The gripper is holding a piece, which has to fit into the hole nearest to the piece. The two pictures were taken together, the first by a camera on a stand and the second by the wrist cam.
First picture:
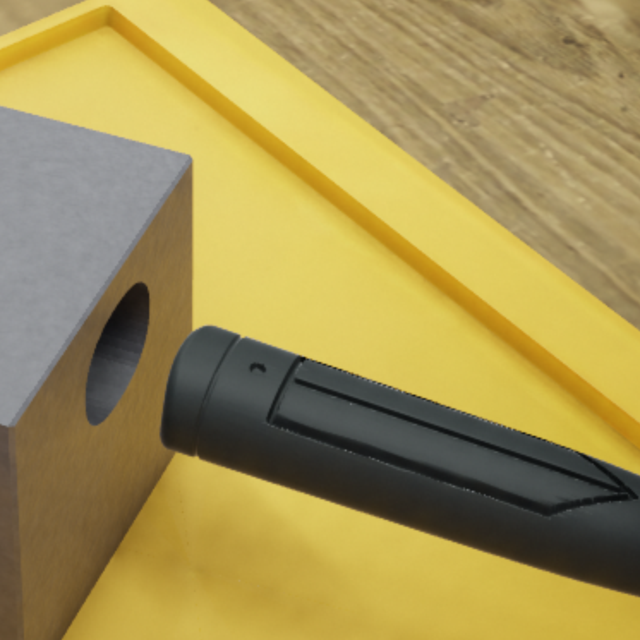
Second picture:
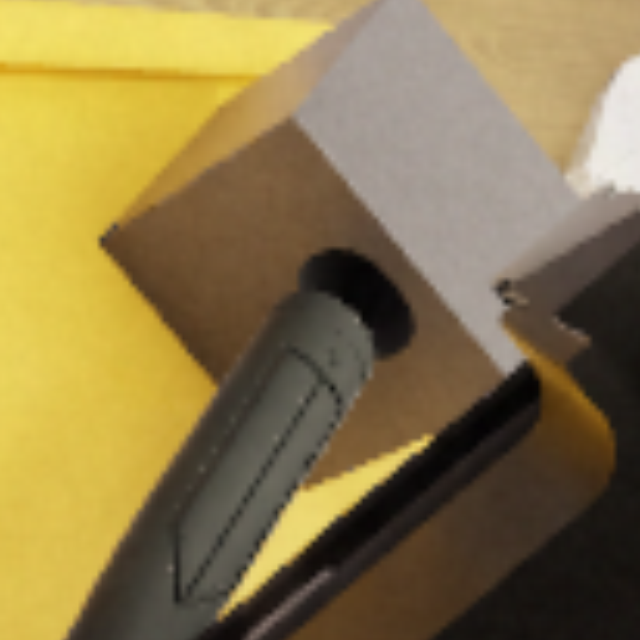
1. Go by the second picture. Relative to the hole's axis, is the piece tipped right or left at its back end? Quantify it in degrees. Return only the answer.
Left, 1 deg
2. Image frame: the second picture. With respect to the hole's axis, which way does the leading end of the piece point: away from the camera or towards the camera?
Towards
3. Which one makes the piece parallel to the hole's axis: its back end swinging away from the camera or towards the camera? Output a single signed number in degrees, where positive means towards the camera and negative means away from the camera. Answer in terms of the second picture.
6
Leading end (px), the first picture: [174, 381]
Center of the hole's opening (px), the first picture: [118, 353]
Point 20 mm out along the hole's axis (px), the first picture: [257, 392]
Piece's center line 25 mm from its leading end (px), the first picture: [352, 441]
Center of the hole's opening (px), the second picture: [355, 304]
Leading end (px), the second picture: [329, 328]
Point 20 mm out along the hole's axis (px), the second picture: [313, 374]
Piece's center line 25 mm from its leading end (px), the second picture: [262, 430]
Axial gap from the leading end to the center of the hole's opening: 9 mm
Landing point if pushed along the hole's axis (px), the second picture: [347, 299]
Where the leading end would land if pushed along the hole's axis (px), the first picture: [113, 364]
